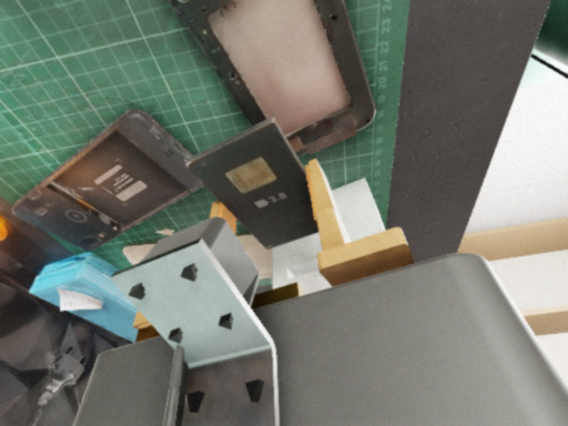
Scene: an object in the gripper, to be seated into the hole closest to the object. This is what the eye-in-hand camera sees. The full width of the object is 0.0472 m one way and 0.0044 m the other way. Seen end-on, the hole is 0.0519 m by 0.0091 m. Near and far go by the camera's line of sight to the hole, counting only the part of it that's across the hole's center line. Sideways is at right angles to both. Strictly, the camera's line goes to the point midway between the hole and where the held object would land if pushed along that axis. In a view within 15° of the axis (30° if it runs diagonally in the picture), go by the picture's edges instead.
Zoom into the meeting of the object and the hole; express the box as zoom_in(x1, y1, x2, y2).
zoom_in(220, 100, 420, 300)
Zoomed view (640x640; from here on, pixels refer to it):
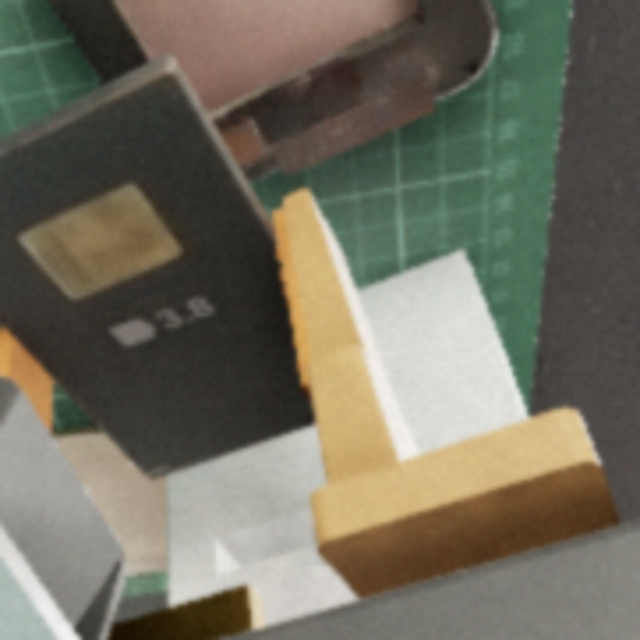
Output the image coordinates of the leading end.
(256, 437)
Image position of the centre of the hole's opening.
(325, 522)
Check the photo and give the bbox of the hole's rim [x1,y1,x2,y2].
[214, 467, 450, 575]
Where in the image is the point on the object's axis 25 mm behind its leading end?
(195, 358)
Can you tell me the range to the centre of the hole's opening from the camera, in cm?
20.1 cm
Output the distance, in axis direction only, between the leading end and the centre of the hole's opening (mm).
30.8
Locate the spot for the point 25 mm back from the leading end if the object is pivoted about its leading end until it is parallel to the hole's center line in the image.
(196, 358)
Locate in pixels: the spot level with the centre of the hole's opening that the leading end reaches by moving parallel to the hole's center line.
(317, 517)
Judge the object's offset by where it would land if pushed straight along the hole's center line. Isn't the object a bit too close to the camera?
No
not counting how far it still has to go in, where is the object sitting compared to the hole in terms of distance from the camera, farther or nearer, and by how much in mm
farther, 2.5 mm
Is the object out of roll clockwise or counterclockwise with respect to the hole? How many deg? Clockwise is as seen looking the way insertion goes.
1 deg clockwise
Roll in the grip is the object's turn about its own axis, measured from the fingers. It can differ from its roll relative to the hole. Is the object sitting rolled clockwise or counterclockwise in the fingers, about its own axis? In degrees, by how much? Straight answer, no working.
1 deg clockwise
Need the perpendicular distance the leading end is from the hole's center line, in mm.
2.6
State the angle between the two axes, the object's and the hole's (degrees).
1
